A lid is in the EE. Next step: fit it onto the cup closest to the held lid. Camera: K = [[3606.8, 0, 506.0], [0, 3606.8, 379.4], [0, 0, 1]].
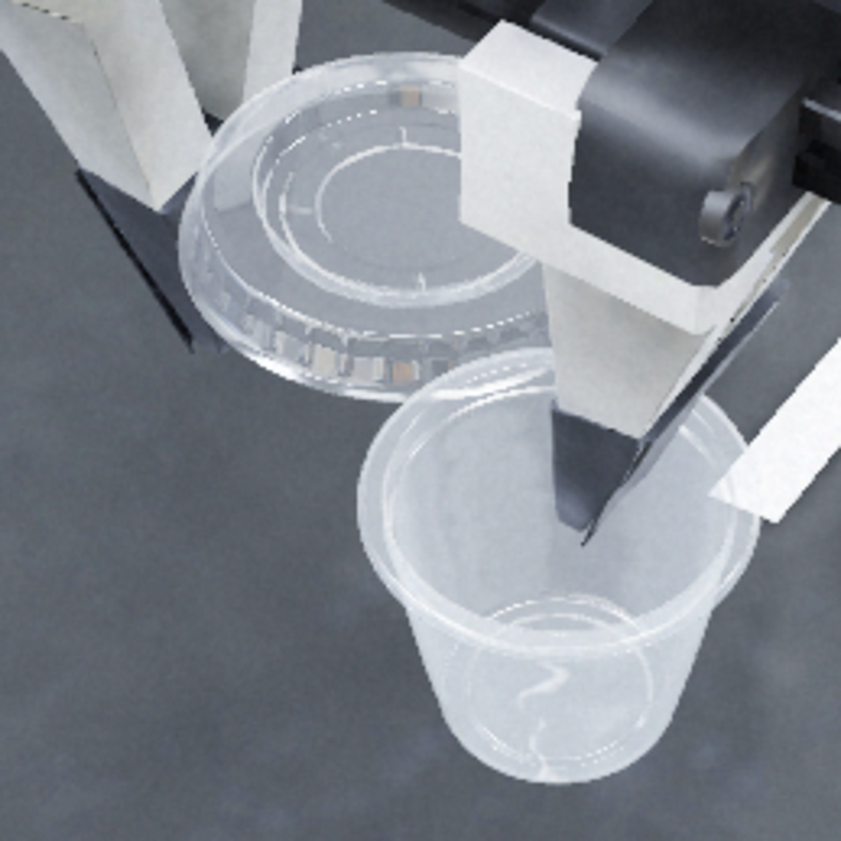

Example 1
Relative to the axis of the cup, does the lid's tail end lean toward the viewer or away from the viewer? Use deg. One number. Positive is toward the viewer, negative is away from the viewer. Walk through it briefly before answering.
If it were straight, the lid would be seen about 44° from end-on
It's seen about 47° from end-on
Its tail end leans 47 - 44 = 3° away from the viewer, so its lower end points toward the viewer
=> -3
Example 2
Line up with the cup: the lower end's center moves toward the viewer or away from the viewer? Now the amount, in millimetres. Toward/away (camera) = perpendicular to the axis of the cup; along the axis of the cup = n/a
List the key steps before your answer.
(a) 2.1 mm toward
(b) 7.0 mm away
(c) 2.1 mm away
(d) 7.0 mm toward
Lower end at (409, 240), cup at (559, 491)
Gap along the axis ≈ 31.9 mm
Pushed straight on, it lands at (417, 444)
Its miss has a component of 49.2 px away from the viewer
Scale that way ≈ 7.02 px/mm
Offset = 49.2 / 7.02 = 7.0 mm
=> d
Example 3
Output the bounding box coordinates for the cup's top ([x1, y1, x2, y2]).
[358, 343, 761, 652]
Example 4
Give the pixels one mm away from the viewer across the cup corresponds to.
7.1
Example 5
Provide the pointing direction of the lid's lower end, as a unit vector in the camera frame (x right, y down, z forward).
[-0.03, 0.71, 0.70]
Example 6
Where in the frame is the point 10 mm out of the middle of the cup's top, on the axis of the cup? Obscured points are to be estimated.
(559, 430)
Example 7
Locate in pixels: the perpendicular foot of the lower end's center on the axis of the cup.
(560, 287)
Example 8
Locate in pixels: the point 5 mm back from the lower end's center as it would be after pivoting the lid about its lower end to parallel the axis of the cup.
(408, 206)
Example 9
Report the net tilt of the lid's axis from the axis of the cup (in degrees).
4°
